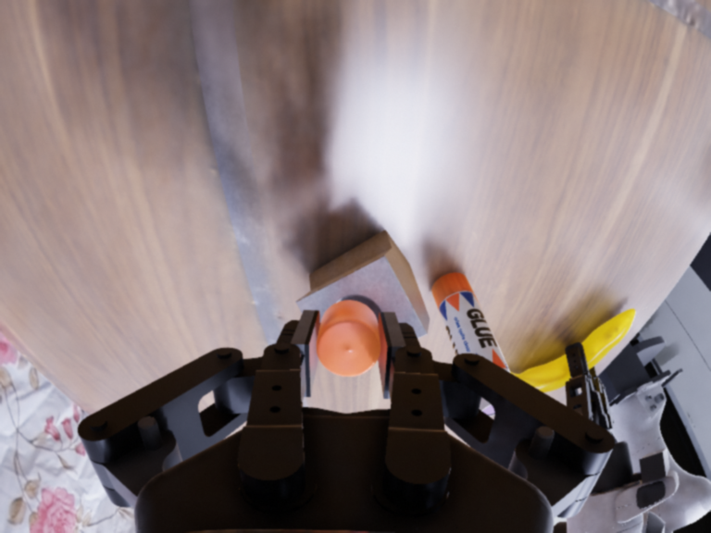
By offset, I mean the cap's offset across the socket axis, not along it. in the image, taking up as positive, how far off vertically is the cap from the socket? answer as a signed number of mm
+2.1 mm

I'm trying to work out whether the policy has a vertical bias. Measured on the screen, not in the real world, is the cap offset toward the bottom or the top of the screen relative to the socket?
Top

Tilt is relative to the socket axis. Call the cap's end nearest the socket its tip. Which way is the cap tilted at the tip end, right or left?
Left

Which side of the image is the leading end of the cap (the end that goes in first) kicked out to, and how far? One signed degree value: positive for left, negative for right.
15°

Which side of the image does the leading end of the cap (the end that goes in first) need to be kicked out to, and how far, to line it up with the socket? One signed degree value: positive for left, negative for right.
-15°
